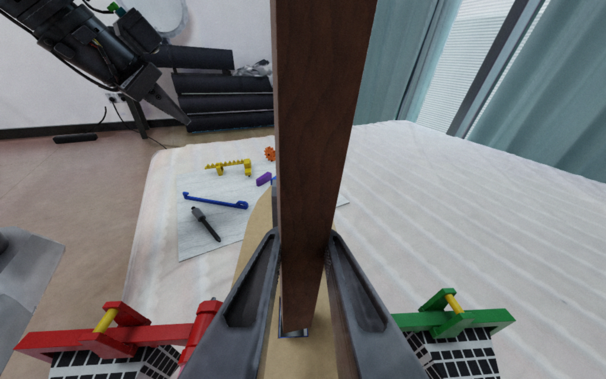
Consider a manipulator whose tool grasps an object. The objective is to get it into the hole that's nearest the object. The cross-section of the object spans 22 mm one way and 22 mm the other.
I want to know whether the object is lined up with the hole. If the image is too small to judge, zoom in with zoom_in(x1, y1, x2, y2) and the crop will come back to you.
zoom_in(240, 240, 370, 370)
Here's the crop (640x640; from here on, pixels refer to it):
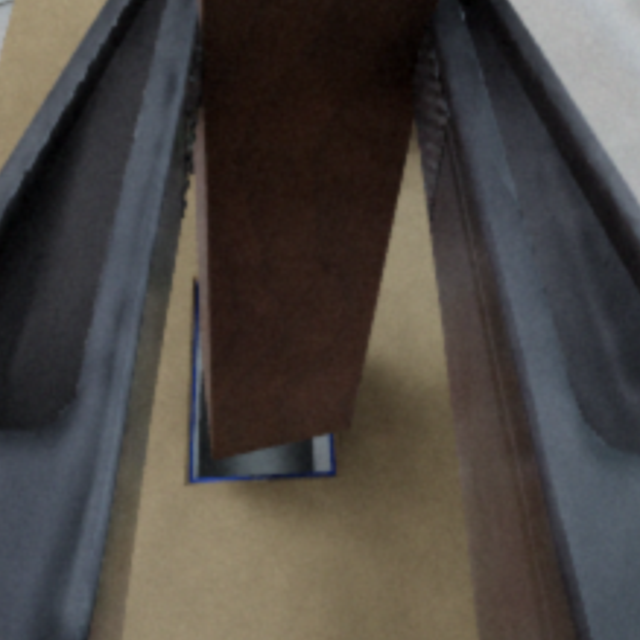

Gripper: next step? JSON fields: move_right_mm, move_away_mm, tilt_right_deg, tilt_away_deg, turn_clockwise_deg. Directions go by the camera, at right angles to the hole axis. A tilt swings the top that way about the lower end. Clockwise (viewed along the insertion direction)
{"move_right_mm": -1.6, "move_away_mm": 3.4, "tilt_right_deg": 0, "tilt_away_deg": 0, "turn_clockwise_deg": 8}
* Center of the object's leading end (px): (270, 370)
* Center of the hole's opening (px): (261, 368)
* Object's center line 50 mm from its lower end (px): (281, 212)
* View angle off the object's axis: 21 degrees
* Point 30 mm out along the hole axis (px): (267, 285)
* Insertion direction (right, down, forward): [-0.06, 0.82, 0.57]
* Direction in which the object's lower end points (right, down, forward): [-0.05, 0.82, 0.58]
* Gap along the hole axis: 8.4 mm
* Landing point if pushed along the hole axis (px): (268, 391)
